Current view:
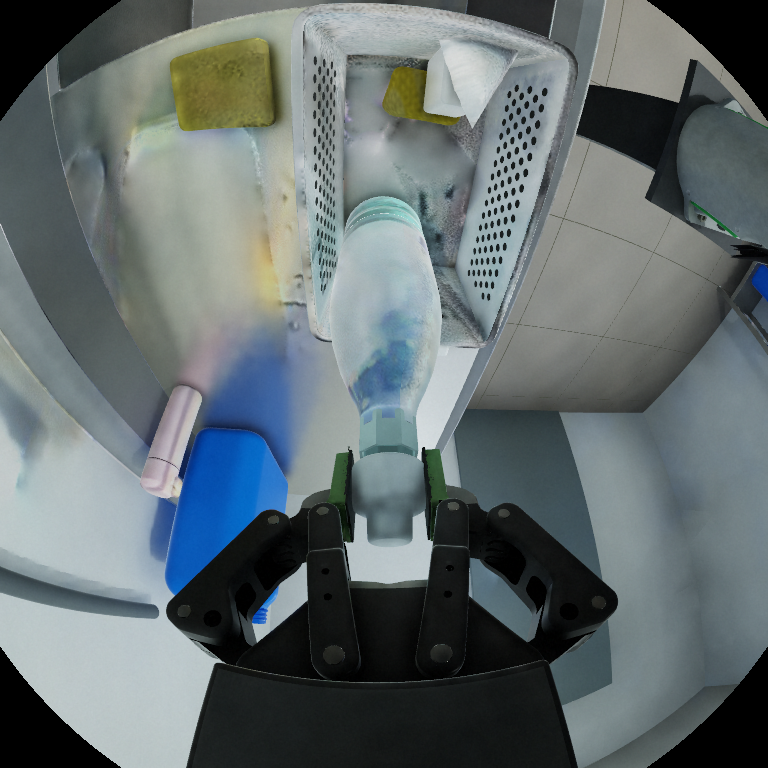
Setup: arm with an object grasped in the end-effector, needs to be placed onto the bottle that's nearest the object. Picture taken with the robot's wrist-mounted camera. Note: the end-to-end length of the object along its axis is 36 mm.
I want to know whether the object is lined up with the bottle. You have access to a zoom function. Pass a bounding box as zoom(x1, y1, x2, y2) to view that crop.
zoom(310, 390, 460, 540)
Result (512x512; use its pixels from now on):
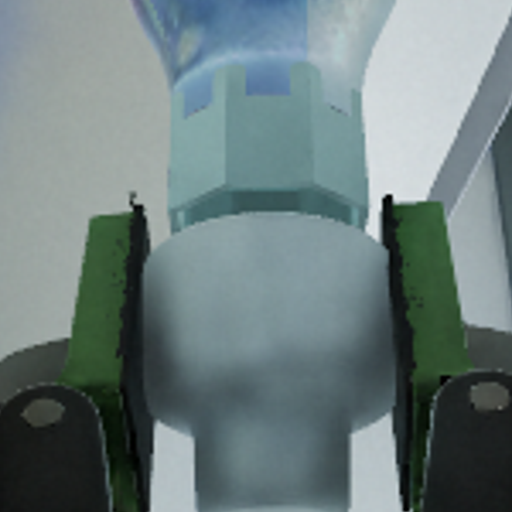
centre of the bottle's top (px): (268, 228)
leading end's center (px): (268, 269)
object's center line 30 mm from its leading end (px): (272, 477)
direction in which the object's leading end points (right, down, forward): [-0.01, -0.74, 0.67]
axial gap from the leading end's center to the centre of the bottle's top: 5.4 mm
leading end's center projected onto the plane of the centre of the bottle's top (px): (267, 234)
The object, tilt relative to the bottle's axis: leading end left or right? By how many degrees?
0°
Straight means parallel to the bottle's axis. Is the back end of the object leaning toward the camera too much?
Yes
